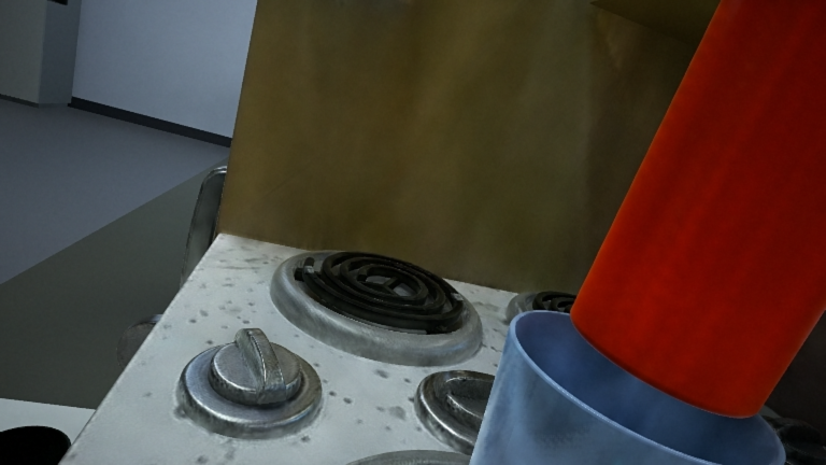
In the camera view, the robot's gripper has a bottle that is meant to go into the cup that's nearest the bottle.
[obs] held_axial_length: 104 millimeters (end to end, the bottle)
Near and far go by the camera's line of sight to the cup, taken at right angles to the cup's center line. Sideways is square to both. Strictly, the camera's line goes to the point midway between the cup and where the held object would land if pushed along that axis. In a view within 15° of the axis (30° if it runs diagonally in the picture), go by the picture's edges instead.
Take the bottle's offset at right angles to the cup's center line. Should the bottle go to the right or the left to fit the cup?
It should go to the left.
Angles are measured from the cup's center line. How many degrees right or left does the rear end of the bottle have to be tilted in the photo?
3.7° left.
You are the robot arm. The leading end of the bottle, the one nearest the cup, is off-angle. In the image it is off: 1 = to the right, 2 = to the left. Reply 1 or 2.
2
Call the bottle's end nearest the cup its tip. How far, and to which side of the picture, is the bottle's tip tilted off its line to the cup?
3.7° to the left
